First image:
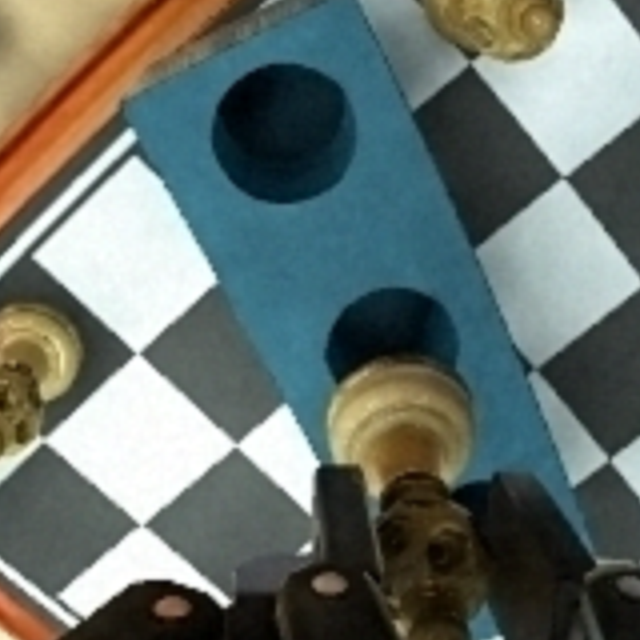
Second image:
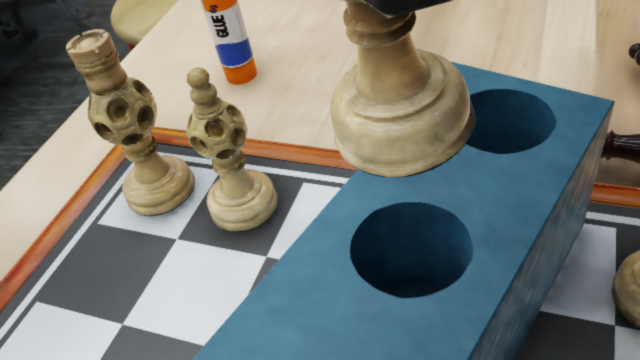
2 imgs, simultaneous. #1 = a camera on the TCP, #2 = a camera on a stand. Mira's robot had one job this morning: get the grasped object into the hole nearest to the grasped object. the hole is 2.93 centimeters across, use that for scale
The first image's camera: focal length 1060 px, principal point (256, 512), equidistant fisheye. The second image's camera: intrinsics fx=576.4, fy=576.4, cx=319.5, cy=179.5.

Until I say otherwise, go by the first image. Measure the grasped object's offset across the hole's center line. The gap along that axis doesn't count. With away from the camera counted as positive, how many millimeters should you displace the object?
2 mm
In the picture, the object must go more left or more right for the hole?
More right
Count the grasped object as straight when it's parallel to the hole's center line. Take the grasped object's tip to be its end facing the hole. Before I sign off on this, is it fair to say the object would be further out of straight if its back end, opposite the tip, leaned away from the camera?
Yes
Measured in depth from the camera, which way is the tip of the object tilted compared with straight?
Toward the camera
